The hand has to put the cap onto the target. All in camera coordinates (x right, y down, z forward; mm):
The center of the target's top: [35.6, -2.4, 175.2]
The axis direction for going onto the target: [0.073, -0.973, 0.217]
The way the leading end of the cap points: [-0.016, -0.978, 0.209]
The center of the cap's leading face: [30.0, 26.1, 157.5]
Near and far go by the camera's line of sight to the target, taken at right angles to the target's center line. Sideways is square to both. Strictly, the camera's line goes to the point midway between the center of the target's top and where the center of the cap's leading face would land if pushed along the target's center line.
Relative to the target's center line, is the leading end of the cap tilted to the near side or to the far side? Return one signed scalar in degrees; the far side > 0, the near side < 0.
-1.4

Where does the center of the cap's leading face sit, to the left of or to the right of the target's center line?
left

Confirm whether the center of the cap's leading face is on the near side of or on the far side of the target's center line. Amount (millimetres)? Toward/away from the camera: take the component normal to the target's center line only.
near side, 11.6 mm

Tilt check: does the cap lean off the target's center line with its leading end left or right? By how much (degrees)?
left, 4.9 degrees
